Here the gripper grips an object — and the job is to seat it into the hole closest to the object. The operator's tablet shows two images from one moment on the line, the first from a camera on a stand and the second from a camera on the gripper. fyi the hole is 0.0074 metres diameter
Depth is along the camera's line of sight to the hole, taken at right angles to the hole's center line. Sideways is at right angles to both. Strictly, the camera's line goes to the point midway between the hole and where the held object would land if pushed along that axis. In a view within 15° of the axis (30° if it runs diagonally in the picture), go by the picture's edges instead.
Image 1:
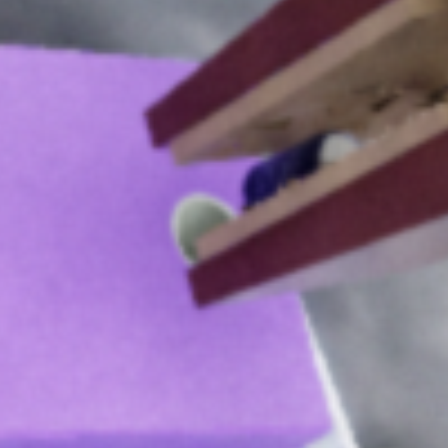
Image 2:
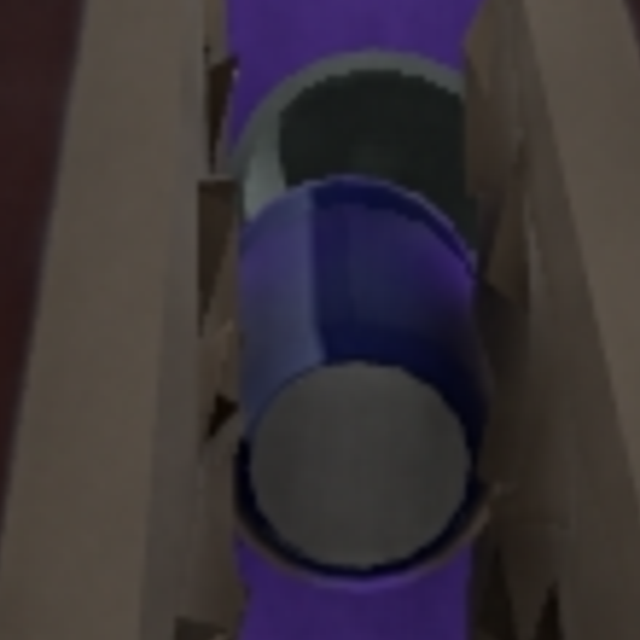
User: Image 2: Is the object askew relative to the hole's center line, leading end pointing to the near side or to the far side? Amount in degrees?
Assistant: 0.4 degrees to the near side
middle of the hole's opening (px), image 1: [211, 237]
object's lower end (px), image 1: [268, 197]
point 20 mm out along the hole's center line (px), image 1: [345, 140]
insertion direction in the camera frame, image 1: [-0.54, 0.44, 0.71]
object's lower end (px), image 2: [347, 291]
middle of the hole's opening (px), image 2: [379, 202]
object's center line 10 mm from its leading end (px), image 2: [358, 449]
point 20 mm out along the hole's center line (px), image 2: [279, 438]
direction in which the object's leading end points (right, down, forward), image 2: [0.01, -0.25, 0.97]
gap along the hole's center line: 0.9 cm
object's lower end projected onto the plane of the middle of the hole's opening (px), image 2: [384, 203]
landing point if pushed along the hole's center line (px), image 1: [211, 238]
